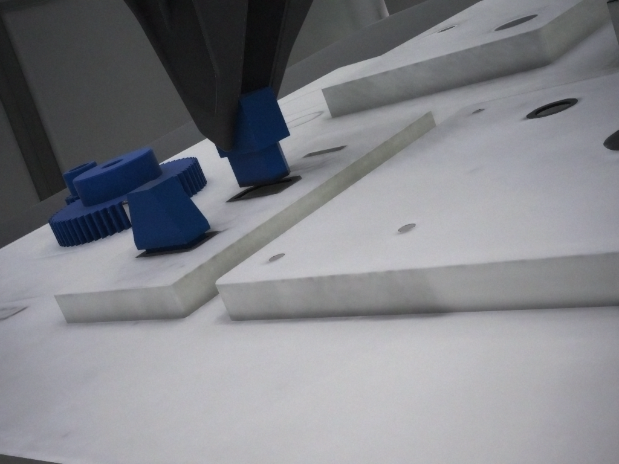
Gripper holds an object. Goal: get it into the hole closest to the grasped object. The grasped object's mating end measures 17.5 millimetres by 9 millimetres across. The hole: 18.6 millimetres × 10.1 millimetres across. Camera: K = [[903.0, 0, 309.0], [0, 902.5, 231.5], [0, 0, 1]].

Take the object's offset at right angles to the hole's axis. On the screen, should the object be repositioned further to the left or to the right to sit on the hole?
It should be repositioned further to the left.

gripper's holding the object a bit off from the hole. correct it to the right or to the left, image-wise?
to the left
